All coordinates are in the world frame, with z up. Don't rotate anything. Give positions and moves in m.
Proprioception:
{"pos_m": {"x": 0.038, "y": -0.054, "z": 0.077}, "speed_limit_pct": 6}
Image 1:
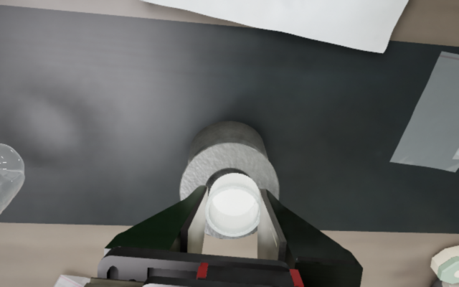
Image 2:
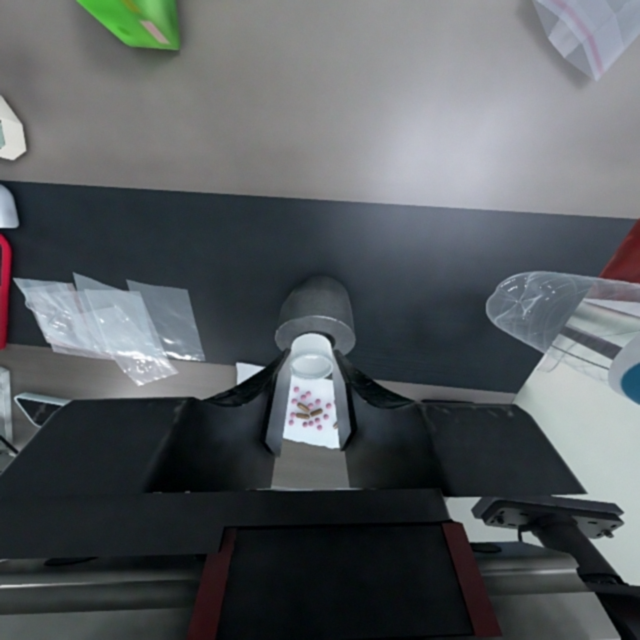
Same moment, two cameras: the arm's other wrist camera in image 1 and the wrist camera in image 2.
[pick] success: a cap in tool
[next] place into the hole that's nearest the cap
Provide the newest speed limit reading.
6%
